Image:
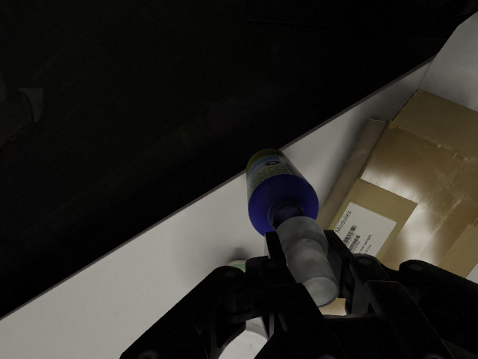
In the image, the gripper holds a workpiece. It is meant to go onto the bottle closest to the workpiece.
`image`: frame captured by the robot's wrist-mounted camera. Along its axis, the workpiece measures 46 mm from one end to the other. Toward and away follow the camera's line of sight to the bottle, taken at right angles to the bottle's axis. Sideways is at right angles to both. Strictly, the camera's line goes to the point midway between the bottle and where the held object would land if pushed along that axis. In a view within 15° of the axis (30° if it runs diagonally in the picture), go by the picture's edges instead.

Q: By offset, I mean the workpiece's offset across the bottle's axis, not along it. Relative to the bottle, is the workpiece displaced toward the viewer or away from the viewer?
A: Away from the viewer

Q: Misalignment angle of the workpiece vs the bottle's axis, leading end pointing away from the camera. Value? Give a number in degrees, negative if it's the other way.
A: -6

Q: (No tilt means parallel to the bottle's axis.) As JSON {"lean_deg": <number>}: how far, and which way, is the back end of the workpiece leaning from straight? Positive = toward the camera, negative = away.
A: {"lean_deg": -6}

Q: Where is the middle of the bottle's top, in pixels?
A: (288, 221)

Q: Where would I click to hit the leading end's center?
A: (298, 237)

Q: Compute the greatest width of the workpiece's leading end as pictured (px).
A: 50 px

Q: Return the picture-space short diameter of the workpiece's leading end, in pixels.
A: 42 px

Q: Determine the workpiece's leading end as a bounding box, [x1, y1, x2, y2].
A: [273, 215, 323, 258]

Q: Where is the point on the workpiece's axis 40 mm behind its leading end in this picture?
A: (315, 284)

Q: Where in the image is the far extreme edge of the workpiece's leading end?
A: (306, 256)

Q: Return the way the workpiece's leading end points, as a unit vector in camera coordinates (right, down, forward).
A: [-0.02, -0.48, 0.88]

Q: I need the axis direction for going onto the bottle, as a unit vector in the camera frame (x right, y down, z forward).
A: [-0.01, -0.37, 0.93]

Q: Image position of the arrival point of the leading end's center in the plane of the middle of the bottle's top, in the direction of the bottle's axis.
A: (292, 223)
